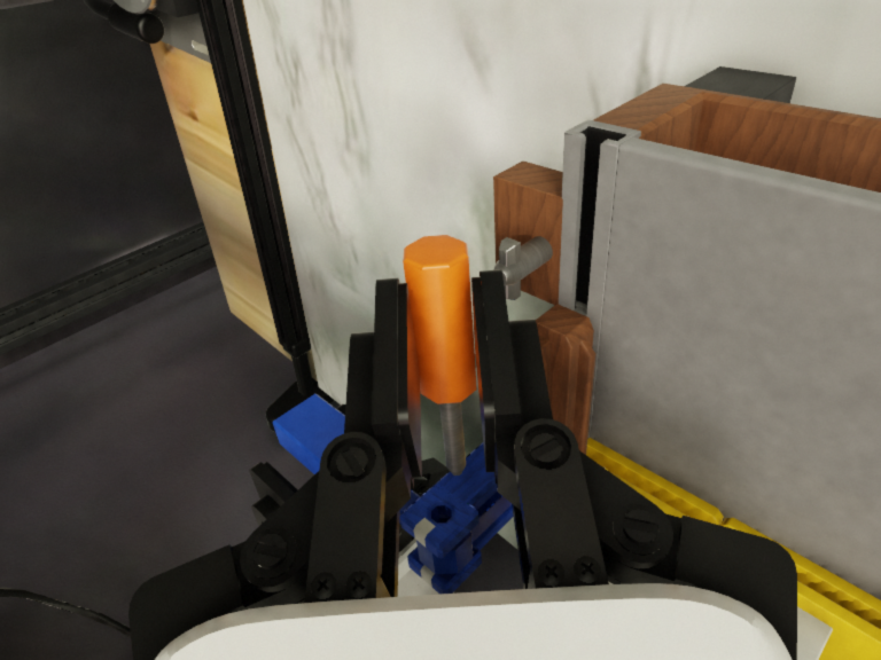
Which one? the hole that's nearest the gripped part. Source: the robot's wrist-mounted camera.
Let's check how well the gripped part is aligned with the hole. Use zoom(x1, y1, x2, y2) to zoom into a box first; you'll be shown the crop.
zoom(350, 420, 520, 590)
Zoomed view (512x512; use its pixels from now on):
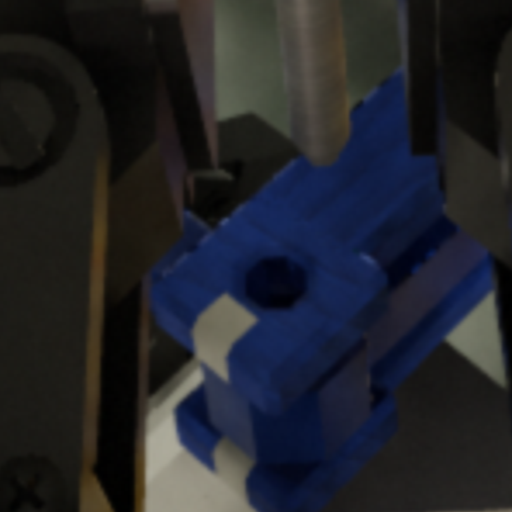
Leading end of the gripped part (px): (323, 157)
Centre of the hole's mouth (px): (274, 276)
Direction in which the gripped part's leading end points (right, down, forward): [0.08, 0.80, 0.60]
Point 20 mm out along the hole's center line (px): (260, 152)
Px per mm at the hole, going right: 9.5
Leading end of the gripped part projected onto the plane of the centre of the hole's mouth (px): (331, 259)
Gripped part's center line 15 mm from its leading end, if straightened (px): (314, 56)

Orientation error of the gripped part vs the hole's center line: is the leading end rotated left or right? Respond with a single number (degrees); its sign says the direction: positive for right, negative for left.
1

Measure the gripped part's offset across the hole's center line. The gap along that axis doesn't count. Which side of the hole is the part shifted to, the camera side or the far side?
The far side, 1 mm.

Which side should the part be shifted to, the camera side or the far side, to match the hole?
The camera side, 1 mm.
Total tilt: 1°
